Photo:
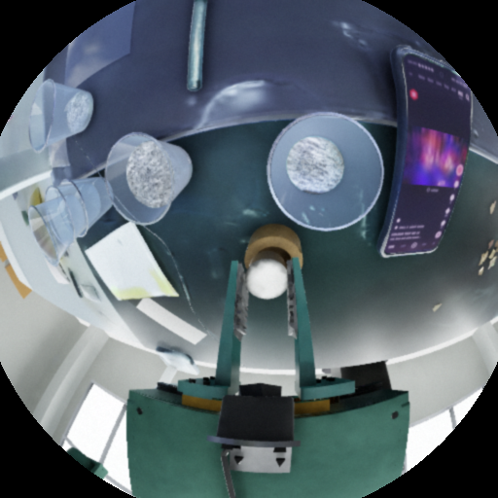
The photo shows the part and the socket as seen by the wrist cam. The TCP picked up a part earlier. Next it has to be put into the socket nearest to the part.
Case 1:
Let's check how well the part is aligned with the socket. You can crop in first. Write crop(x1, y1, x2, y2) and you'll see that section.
crop(230, 200, 330, 300)
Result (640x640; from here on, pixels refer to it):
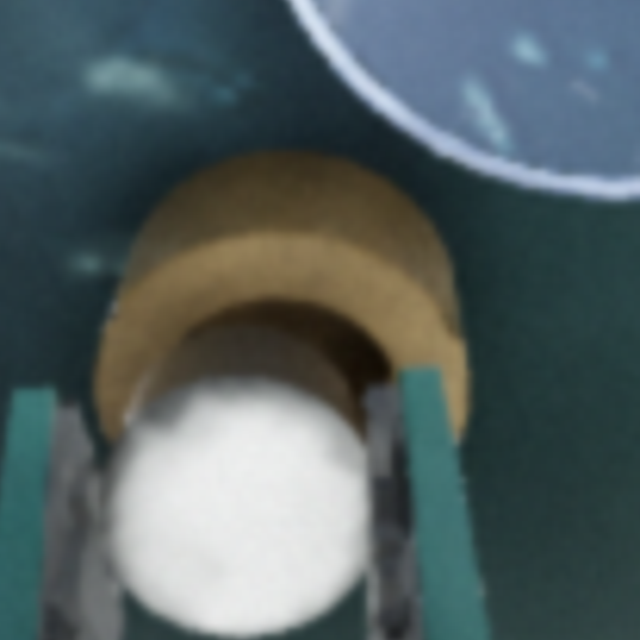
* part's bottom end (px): (243, 433)
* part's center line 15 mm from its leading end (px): (239, 488)
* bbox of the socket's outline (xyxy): [161, 298, 399, 497]
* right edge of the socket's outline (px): (399, 416)
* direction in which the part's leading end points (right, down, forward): [0.12, -0.31, 0.94]
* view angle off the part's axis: 24°
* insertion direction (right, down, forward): [0.16, -0.50, 0.85]
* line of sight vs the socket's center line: 35°
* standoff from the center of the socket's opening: 4.5 mm
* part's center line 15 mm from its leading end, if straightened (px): (232, 512)
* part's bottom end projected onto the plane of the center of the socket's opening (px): (246, 411)
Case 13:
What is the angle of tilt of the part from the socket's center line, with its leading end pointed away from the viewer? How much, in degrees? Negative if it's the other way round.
12
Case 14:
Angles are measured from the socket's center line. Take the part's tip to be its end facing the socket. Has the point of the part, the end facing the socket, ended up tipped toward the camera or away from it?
Away from it
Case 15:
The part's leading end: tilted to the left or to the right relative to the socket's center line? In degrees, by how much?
2° left
